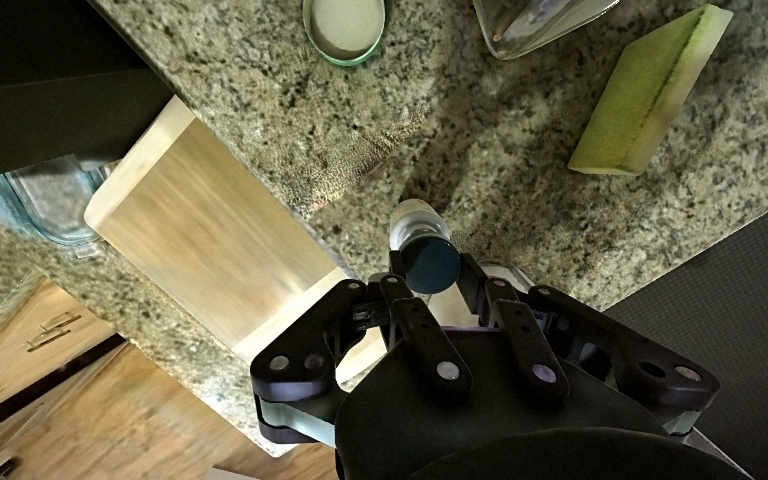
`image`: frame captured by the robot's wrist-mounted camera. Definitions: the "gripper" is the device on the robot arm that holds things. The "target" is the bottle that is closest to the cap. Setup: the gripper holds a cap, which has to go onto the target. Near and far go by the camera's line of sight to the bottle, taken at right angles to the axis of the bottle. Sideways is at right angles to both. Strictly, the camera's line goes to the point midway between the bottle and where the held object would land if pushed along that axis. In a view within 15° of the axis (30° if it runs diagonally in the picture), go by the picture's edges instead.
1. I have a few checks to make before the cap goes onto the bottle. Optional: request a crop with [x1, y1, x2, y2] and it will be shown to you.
[380, 210, 480, 310]
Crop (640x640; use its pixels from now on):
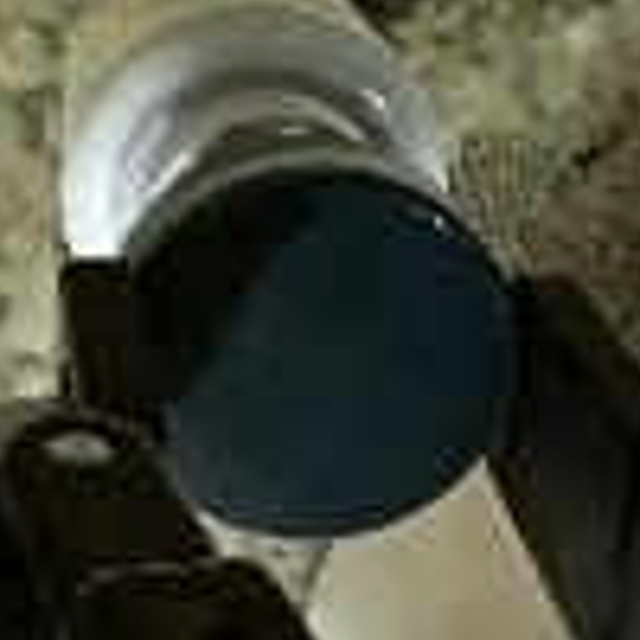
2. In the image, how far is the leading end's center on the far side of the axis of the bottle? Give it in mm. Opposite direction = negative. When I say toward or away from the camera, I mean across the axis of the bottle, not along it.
0
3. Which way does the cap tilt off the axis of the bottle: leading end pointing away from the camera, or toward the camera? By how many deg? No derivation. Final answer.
toward, 4 degrees
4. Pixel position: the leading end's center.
x=295, y=314
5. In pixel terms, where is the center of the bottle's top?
x=272, y=247
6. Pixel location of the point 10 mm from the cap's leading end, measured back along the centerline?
x=309, y=356
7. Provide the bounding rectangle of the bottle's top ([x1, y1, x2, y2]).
[137, 115, 409, 373]
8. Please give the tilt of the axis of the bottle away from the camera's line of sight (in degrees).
19 degrees
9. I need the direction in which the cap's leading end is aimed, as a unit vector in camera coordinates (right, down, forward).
[0.02, -0.34, 0.94]
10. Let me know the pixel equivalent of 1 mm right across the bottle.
8.6
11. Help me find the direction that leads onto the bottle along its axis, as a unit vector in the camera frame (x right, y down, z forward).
[0.04, -0.27, 0.96]
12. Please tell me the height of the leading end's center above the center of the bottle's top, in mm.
22 mm
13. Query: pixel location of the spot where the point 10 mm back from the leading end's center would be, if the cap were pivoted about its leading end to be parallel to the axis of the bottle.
x=307, y=349
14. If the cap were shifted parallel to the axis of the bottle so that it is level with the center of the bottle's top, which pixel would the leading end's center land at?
x=273, y=249
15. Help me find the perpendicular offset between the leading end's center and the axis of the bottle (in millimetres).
0 mm
